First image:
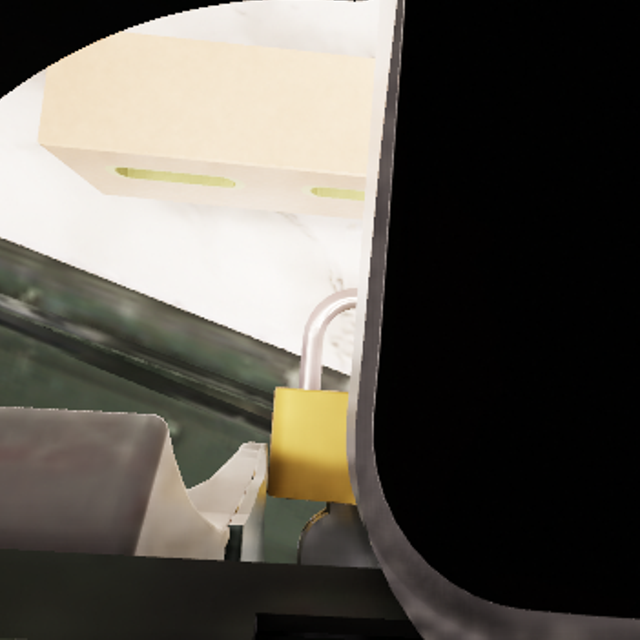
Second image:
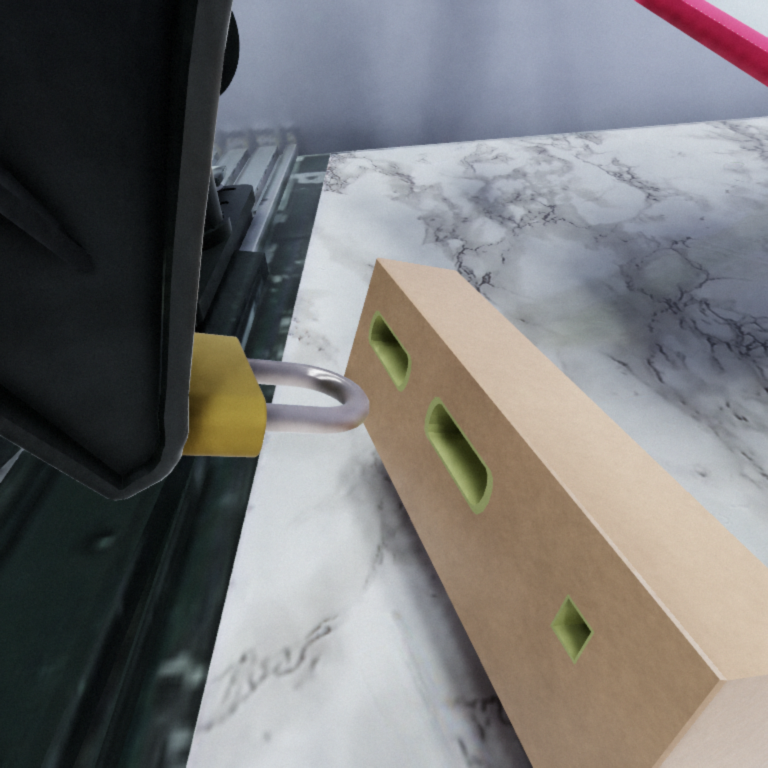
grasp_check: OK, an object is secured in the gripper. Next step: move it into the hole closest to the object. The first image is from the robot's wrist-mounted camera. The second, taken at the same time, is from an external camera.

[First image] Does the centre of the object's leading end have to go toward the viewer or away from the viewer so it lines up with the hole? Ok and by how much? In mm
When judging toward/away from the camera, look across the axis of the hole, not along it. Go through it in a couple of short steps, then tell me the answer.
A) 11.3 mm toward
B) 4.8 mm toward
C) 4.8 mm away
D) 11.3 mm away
The first image: leading end at (360, 287), hole at (369, 196)
The second image: leading end at (366, 400), hole at (455, 451)
Let g be the gap along the axis, d the offset away from the first image's camera, and s the offset to the right in the first image
s ≈ -0.2 mm
In the first image it looks 20.9 mm out along the axis: 0.97 g + 0.25 d = 20.9
In the second image it looks -9.5 mm across the axis (down is positive): 0.83 d + 0.56 s = -9.5
Solving: g = 24.5 mm, d = -11.3 mm
=> D

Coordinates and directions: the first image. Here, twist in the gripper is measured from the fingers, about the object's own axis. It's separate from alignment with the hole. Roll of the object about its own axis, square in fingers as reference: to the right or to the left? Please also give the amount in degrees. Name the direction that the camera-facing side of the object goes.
7 deg left

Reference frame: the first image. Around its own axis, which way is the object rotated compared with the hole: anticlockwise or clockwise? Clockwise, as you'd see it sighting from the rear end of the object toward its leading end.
Anticlockwise

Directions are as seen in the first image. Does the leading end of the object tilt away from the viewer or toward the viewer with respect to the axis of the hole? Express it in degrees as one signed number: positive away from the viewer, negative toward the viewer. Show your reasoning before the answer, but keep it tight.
If it were straight, the object would be seen about 83° from end-on
It's seen about 82° from end-on
Its rear end leans 83 - 82 = 1° toward the viewer, so its leading end points away from the viewer
=> 1

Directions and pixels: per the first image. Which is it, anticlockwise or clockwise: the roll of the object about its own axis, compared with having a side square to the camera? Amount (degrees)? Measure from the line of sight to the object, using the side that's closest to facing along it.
5 deg anticlockwise

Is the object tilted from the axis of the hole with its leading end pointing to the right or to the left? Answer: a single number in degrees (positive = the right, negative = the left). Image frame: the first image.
-1
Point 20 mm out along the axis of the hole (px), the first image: (362, 275)
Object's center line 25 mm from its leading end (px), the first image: (352, 395)
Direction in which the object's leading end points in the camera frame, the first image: [0.07, -0.99, 0.11]
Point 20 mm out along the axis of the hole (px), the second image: (373, 448)
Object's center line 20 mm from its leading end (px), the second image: (268, 393)
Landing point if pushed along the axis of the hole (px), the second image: (471, 407)
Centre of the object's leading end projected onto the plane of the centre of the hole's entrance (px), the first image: (369, 184)

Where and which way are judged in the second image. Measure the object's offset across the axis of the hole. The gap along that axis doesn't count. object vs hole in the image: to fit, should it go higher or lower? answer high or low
low

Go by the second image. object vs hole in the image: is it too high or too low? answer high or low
high
